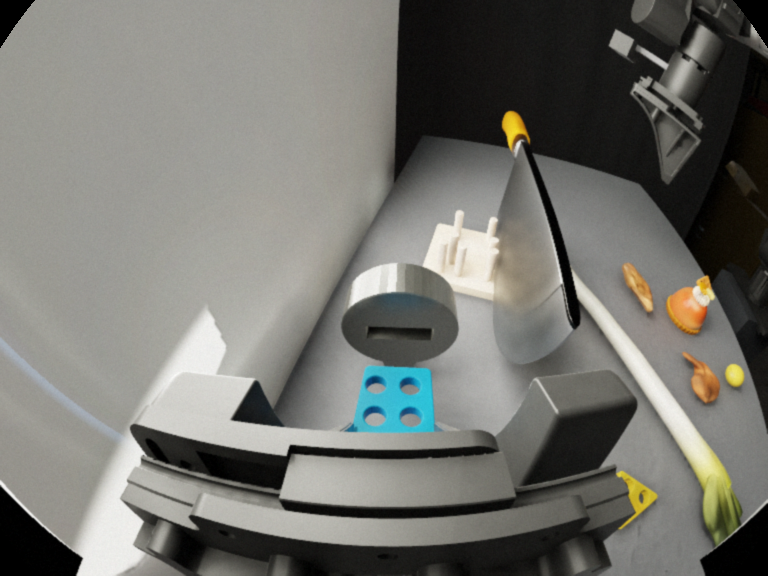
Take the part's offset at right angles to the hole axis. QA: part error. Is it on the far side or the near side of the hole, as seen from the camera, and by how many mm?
Near side, 2.7 mm

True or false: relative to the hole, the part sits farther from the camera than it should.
False

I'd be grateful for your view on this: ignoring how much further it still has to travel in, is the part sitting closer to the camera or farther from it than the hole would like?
closer

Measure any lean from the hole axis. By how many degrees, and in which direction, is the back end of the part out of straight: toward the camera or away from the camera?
5°, toward the camera

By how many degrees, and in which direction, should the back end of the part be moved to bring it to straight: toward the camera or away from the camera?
5°, away from the camera

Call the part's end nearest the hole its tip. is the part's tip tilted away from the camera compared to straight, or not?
yes
